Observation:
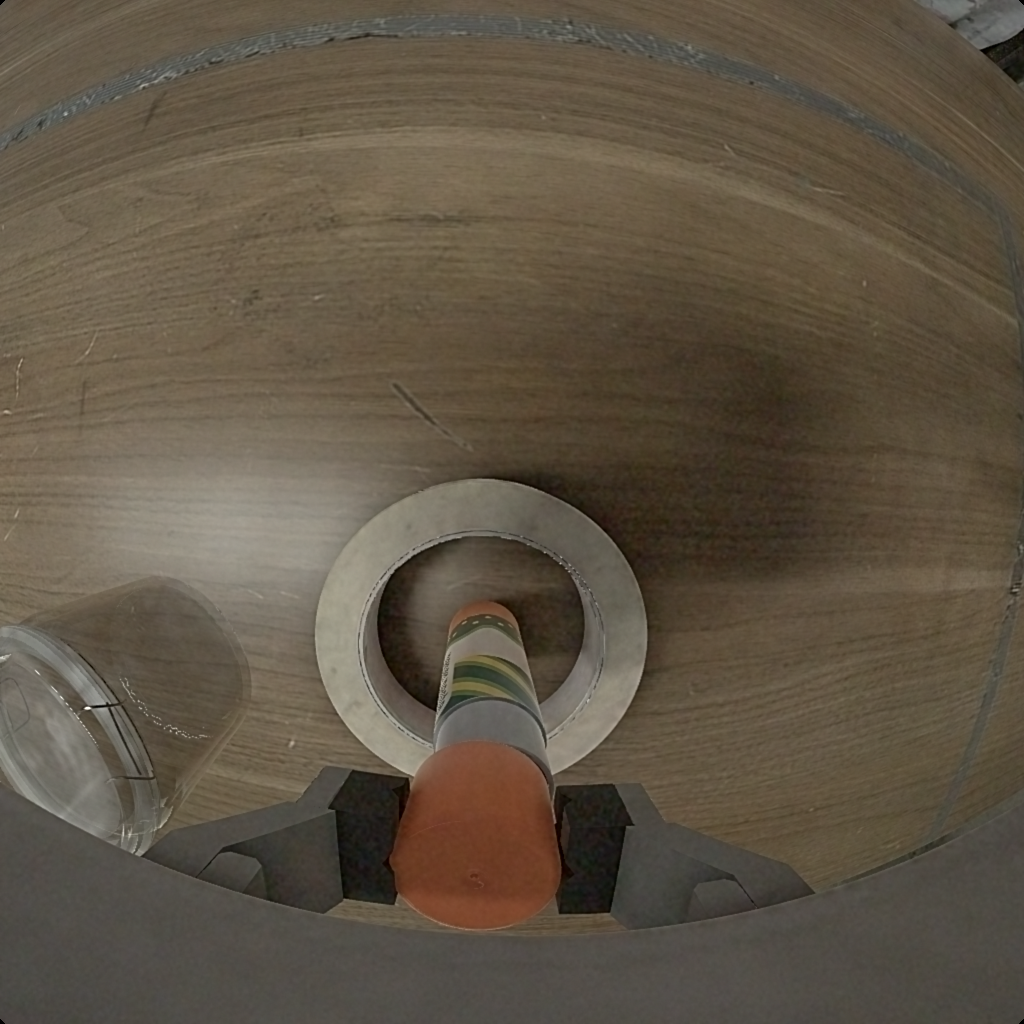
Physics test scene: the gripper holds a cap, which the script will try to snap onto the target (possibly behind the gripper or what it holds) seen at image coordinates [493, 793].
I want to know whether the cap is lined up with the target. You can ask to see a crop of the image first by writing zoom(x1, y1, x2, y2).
zoom(400, 690, 630, 920)
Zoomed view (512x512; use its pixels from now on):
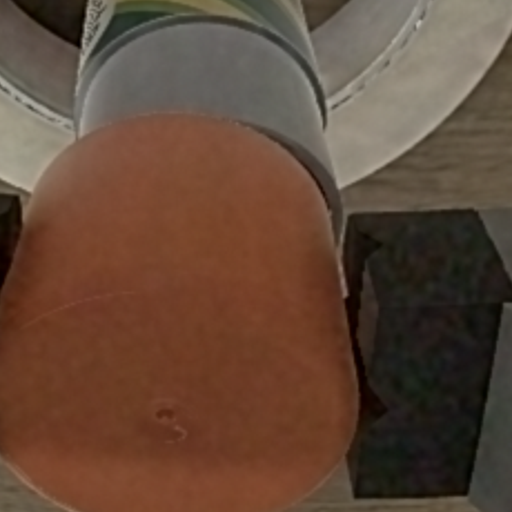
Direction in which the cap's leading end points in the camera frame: [-0.02, 0.00, 1.00]
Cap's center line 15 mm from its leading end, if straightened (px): (181, 358)

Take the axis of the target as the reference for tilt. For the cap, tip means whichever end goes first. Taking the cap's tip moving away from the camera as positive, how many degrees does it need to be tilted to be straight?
-6°
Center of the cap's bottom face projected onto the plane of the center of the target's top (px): (177, 225)
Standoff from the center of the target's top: 2.5 mm
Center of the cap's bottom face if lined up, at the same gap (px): (208, 248)
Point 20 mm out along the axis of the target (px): (217, 385)

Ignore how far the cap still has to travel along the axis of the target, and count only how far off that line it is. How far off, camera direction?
0.8 mm too close to the camera.

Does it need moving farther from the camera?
Yes.

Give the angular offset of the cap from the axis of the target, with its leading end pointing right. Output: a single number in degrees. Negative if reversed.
3
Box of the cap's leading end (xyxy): [26, 111, 331, 355]
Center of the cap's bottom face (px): (177, 242)
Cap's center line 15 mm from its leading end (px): (170, 344)
